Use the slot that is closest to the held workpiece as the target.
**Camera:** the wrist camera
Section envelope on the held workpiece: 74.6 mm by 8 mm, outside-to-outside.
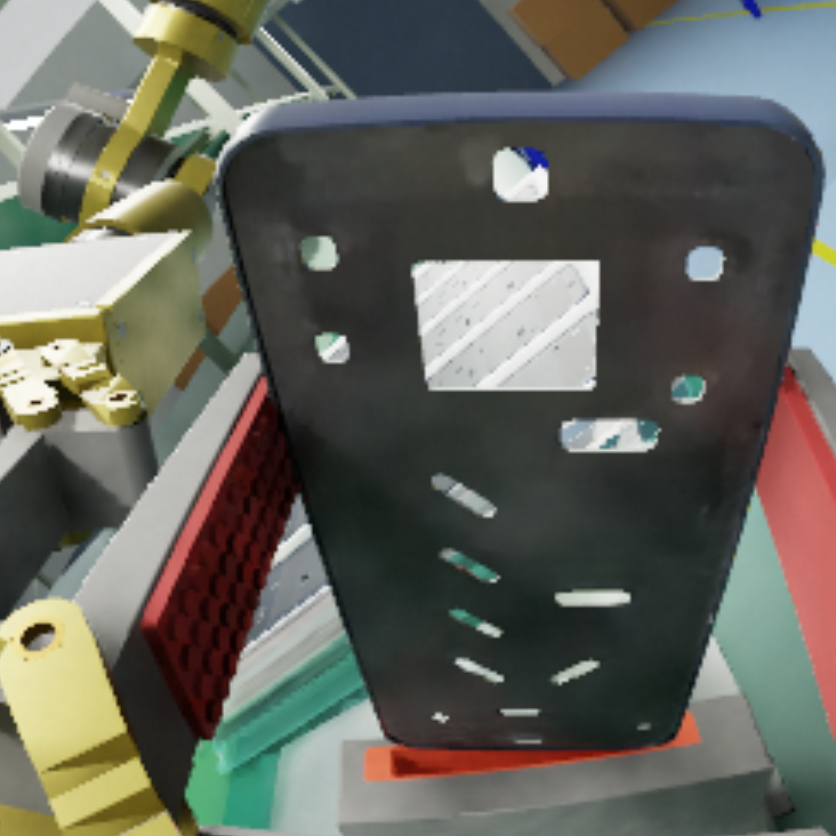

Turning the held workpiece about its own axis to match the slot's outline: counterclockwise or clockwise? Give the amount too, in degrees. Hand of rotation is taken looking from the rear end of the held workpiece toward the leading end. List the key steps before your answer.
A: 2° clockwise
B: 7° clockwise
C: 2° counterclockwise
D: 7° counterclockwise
Across its leading end, its midline runs from (403, 735) to (658, 735)
Matched to the slot, that would run from (402, 750) to (656, 721)
So it's rolled about 7° clockwise
Final answer: D
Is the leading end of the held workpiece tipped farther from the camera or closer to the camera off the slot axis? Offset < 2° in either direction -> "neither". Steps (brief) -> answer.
Leading end at (530, 738)
50 mm back along its center line: (528, 640)
If it were straight, that would be at (522, 608)
The difference has a component of 29.3 px closer to the camera
At about 3.46 px/mm, that's 29.3 / 3.46 = 8.5 mm
Its rear end leans asin(8.5 / 50) = 10° that way, so its leading end points farther from the camera
Final answer: farther
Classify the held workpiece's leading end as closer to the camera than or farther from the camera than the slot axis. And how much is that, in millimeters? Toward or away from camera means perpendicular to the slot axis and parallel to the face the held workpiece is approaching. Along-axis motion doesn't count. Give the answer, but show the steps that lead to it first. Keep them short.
Leading end at (530, 738), slot at (532, 749)
Gap along the axis ≈ 8.8 mm
Pushed straight in, it lands at (531, 756)
Its miss has a component of 6.2 px closer to the camera
Scale that way ≈ 3.04 px/mm
Offset = 6.2 / 3.04 = 2.0 mm
Final answer: closer, 2.0 mm
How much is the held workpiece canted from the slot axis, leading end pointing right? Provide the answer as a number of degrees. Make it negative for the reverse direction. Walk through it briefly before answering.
Leading end at (530, 738)
50 mm back along its center line: (528, 640)
If it were straight, that would be at (522, 608)
The difference has a component of 4.0 px right
At about 4.72 px/mm, that's 4.0 / 4.72 = 0.8 mm
Its rear end leans asin(0.8 / 50) = 1° that way, so its leading end points left
Final answer: -1
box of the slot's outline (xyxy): [391, 717, 674, 777]
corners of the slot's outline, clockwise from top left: (391, 748), (666, 717), (674, 744), (391, 777)
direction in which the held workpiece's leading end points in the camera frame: [0.03, 0.74, 0.67]
